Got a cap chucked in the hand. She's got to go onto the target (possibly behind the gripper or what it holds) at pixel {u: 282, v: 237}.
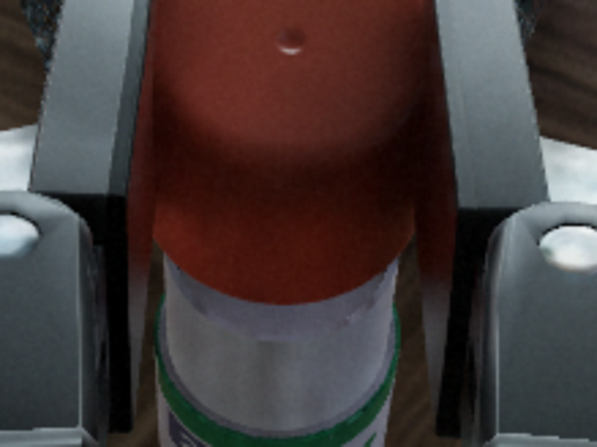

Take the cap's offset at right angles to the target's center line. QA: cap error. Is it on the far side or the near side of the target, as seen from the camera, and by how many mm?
Near side, 2.6 mm
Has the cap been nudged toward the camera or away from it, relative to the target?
Toward it
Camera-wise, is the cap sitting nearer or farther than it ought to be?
nearer
